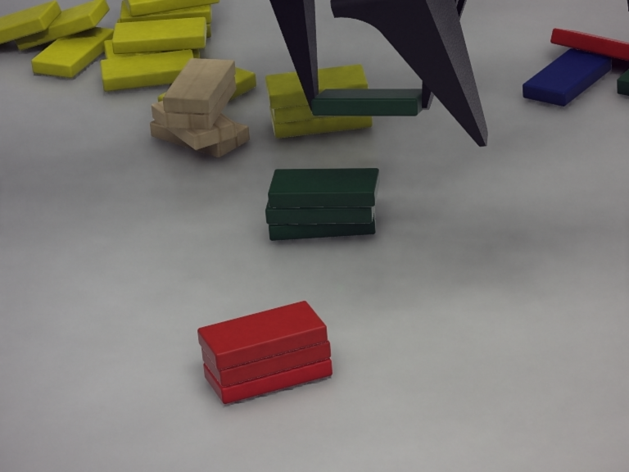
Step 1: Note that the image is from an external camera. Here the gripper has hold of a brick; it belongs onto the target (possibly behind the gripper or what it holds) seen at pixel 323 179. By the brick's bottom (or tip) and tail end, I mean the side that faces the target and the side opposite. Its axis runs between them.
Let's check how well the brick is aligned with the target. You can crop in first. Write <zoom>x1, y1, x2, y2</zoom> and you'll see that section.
<zoom>130, 0, 520, 390</zoom>
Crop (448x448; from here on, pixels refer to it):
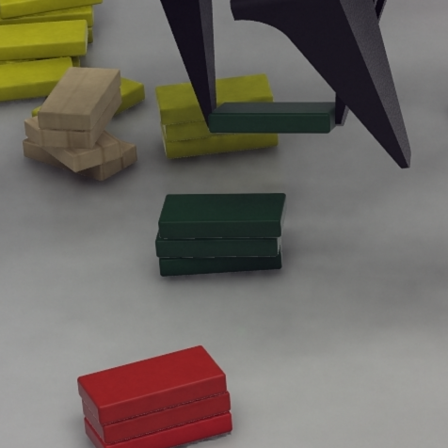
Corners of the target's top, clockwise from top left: [165, 192], [286, 191], [280, 220], [156, 221]
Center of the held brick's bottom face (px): [276, 127]
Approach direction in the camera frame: [0.07, 0.88, 0.47]
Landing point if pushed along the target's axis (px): [281, 196]

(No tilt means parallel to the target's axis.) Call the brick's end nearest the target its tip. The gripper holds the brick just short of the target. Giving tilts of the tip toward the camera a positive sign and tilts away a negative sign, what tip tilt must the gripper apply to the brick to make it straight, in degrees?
-14°
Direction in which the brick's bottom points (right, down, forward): [0.05, 0.97, 0.24]

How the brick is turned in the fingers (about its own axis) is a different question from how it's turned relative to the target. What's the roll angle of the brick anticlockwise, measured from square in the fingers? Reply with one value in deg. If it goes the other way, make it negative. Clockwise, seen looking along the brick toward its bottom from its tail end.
-7

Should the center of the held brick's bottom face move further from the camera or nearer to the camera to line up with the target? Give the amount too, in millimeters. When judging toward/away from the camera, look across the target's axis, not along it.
4.2 mm nearer

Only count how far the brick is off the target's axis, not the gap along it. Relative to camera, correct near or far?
Near
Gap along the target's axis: 26.3 mm
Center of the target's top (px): [222, 206]

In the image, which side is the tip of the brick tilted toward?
Left

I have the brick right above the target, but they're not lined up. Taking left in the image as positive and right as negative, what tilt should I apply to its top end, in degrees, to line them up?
2°
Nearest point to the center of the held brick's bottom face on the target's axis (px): [216, 137]

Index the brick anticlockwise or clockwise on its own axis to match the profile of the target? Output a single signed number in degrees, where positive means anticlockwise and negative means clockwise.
7
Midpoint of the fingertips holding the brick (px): [275, 127]
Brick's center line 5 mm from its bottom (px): [275, 113]
